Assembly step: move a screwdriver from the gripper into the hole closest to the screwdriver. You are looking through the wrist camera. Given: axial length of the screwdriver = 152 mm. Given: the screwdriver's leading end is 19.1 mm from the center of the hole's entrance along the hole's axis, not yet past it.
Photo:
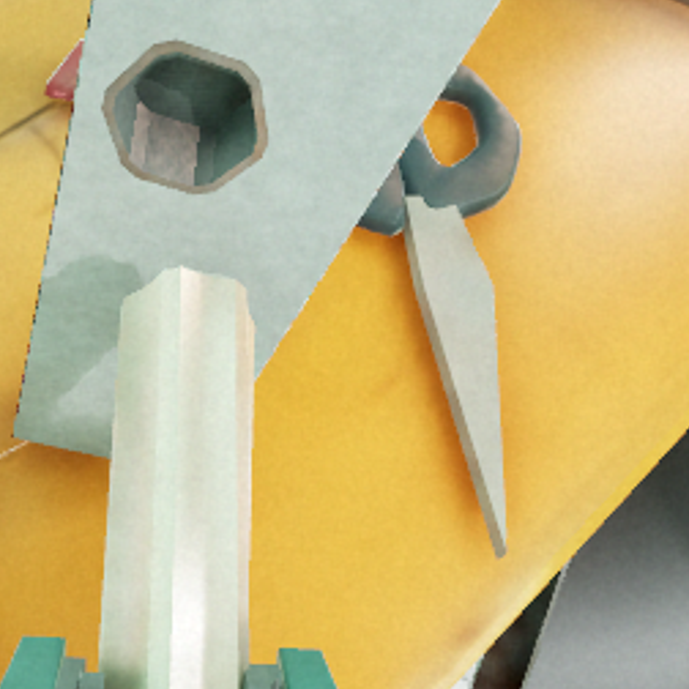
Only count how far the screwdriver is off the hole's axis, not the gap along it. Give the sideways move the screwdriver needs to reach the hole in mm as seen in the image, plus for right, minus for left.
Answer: -2.6 mm
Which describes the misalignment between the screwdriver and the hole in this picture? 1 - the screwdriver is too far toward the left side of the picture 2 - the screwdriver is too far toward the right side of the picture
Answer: 2
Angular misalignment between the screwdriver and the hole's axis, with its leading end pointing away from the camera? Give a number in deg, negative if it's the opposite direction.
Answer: 1
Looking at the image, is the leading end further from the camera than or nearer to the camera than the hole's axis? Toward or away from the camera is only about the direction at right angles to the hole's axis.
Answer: Further
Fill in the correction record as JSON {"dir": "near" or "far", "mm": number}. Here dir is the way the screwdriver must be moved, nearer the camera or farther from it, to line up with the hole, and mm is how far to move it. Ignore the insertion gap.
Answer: {"dir": "near", "mm": 7.7}
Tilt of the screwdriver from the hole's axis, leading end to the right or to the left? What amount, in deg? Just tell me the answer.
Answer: 3 deg left
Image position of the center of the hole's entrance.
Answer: (186, 124)
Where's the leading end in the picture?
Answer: (189, 297)
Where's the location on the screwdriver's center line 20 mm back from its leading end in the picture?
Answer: (185, 441)
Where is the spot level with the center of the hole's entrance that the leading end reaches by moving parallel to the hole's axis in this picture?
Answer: (201, 180)
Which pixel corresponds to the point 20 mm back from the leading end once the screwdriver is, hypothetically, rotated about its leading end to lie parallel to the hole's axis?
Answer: (174, 441)
